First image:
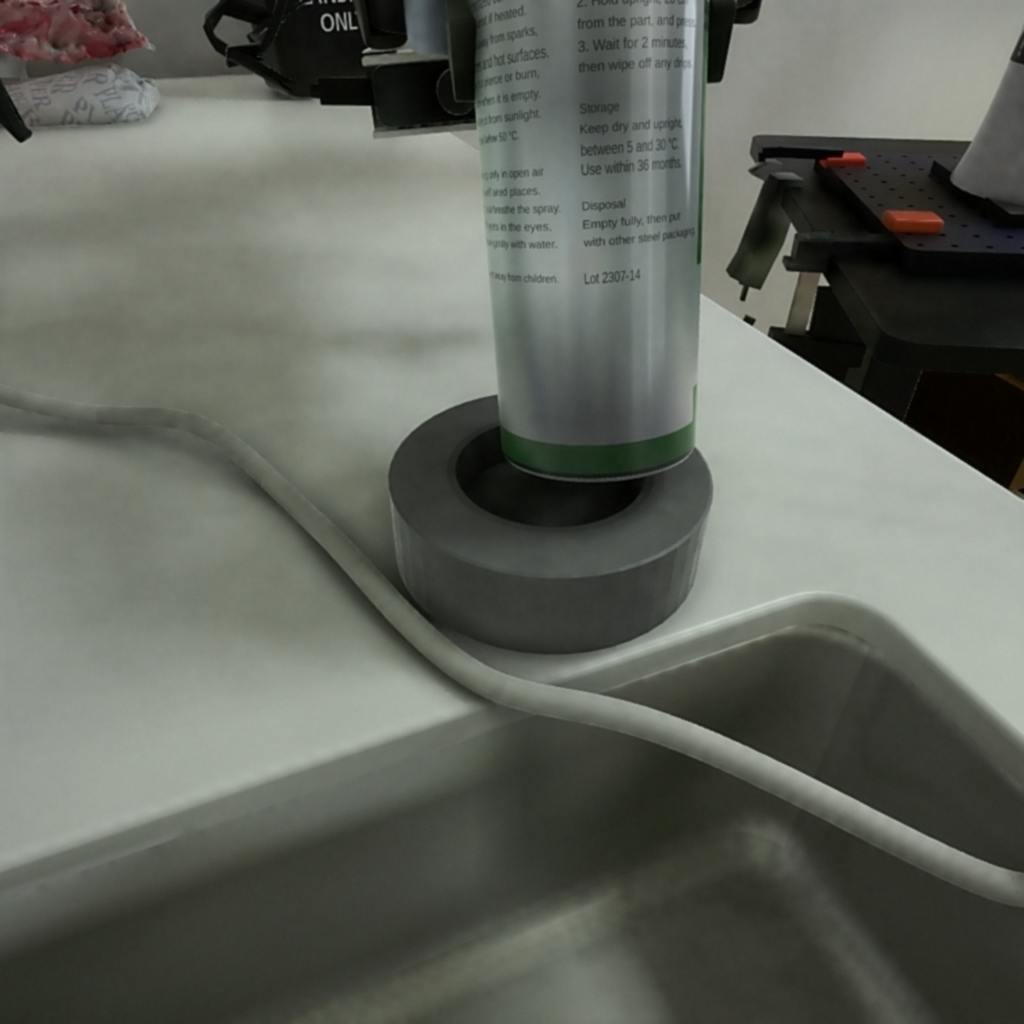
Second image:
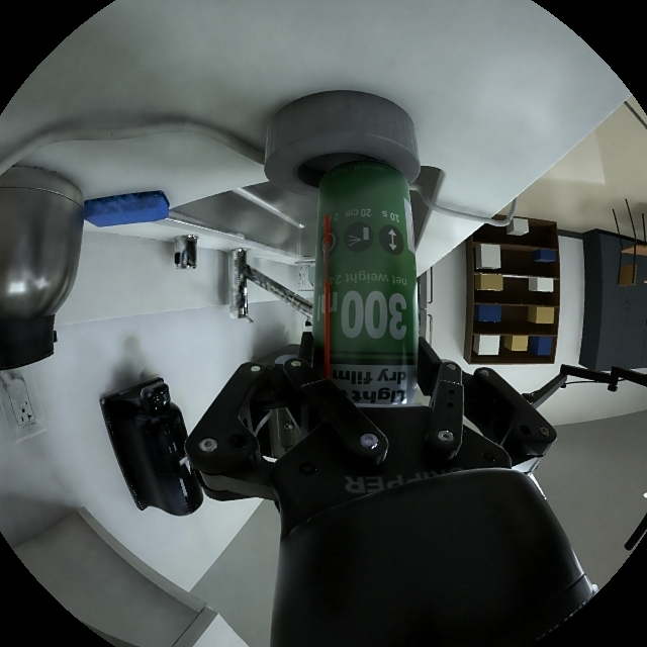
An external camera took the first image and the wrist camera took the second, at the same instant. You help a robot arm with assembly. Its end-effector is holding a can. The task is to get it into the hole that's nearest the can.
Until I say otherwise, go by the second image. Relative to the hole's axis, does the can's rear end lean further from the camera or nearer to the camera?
Nearer

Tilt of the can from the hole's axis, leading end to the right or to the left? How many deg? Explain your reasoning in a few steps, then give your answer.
Leading end at (363, 186)
50 mm back along its center line: (365, 245)
If it were straight, that would be at (366, 250)
The difference has a component of 1.2 px to the left
At about 1.44 px/mm, that's 1.2 / 1.44 = 0.8 mm
Its rear end leans asin(0.8 / 50) = 1° that way, so its leading end points to the right
Final answer: 1 deg right

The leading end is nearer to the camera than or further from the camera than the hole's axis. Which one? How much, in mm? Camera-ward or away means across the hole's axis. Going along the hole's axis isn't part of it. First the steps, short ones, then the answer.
The second image: leading end at (363, 186), hole at (342, 173)
The first image: leading end at (597, 449), hole at (550, 467)
Let g be the gap along the axis, d the offset away from the second image's camera, and s the offset to the right in the second image
s ≈ 15.2 mm
In the second image it looks 9.6 mm out along the axis: 0.9 g + 0.43 d - 0.02 s = 9.6
In the first image it looks 6.9 mm out along the axis: 0.82 g - 0.54 d + 0.17 s = 6.9
Solving: g = 8.6 mm, d = 5.1 mm
Final answer: 5.1 mm further
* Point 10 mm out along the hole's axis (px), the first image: (551, 443)
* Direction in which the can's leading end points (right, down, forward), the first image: [0.07, 0.91, 0.41]
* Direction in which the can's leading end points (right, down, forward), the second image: [0.04, -0.99, 0.13]
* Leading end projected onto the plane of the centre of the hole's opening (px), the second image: (363, 176)
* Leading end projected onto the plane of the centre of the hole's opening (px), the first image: (595, 470)
